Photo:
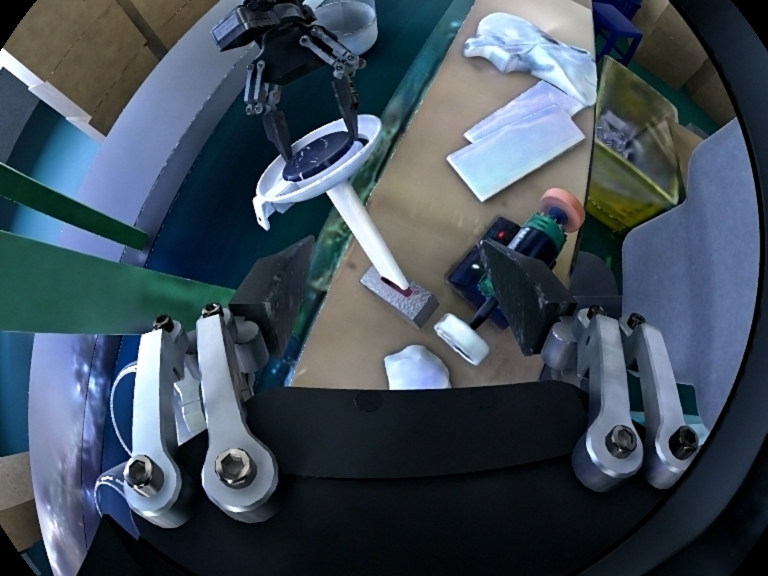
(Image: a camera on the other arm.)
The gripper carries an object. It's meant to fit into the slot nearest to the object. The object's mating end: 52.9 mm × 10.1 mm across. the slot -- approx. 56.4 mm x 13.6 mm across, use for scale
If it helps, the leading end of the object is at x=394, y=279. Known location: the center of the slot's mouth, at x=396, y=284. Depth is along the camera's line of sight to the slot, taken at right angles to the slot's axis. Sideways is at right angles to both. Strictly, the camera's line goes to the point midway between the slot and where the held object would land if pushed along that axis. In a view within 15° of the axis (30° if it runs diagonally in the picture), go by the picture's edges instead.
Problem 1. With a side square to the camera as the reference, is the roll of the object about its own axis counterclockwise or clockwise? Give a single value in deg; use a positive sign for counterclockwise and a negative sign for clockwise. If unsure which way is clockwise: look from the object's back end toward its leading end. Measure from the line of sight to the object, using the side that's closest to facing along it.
20
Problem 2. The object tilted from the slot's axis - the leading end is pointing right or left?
Left
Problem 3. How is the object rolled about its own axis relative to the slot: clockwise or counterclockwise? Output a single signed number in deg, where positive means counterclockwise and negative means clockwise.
0
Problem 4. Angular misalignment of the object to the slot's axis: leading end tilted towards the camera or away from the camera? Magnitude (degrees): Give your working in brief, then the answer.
Leading end at x=394, y=279
50 mm back along its center line: x=379, y=255
If it were straight, that would be at x=378, y=259
The difference has a component of 3.0 px away from the camera
At about 0.62 px/mm, that's 3.0 / 0.62 = 4.8 mm
Its back end leans asin(4.8 / 50) = 6° that way, so its leading end points towards the camera
=> 6 degrees towards
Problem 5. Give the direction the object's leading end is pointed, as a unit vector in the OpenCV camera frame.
[0.38, 0.57, 0.73]
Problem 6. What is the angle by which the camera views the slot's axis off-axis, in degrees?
37
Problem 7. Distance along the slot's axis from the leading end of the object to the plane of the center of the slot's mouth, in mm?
13.8 mm
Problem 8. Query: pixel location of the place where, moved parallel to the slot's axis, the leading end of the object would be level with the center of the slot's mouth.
x=398, y=284
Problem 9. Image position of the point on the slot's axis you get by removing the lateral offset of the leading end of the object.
x=392, y=279
